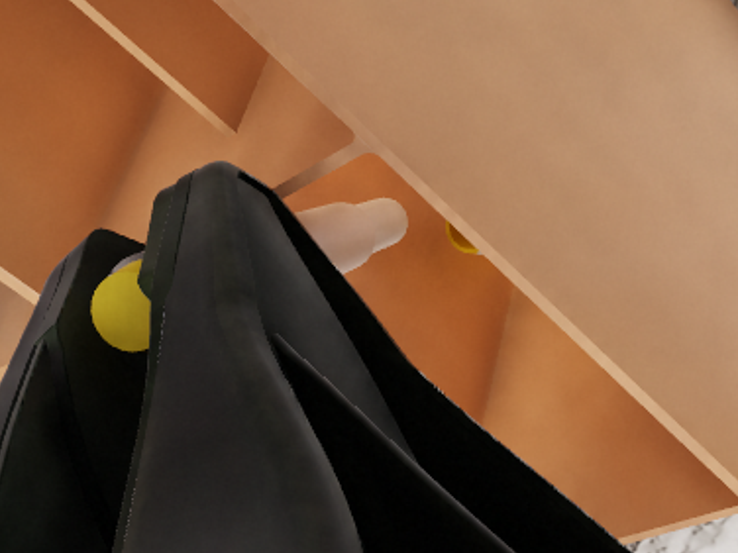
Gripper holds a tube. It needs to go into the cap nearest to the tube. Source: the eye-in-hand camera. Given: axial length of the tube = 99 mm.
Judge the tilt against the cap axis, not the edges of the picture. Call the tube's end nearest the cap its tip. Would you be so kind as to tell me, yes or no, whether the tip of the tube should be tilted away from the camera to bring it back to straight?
No
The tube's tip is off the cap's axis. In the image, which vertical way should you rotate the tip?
Down
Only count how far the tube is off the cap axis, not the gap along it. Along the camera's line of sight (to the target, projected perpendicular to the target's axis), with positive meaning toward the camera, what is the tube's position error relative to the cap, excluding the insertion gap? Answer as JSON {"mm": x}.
{"mm": -3.3}
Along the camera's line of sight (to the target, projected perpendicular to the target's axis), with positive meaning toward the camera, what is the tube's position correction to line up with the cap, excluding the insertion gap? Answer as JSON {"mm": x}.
{"mm": 3.3}
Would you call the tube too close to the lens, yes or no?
No
